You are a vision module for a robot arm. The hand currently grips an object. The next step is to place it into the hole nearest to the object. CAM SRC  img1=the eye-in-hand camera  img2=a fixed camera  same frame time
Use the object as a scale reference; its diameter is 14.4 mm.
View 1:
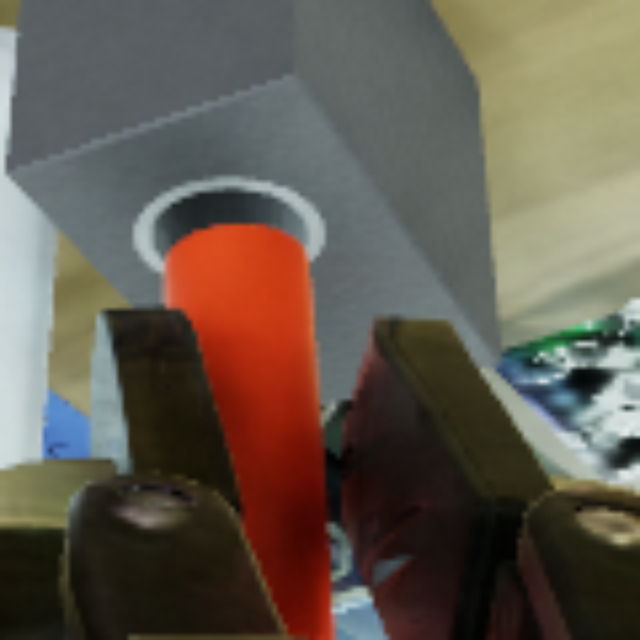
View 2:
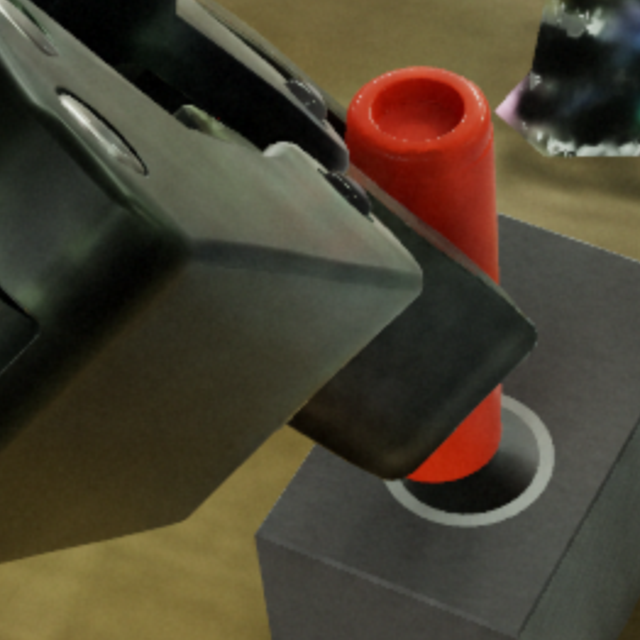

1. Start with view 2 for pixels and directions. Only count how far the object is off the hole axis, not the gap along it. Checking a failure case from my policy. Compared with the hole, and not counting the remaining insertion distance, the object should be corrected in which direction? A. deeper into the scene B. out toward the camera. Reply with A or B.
A

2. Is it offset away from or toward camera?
Toward

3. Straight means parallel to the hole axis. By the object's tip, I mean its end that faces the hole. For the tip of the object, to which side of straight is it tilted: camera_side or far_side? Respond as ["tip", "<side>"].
["tip", "camera_side"]

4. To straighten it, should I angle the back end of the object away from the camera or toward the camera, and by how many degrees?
Toward the camera, 3.0 degrees

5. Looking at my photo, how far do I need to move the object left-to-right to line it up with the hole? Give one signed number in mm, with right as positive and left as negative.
+3.4 mm

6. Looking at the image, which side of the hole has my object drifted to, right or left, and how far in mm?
Left, 3.4 mm

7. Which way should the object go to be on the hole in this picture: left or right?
right
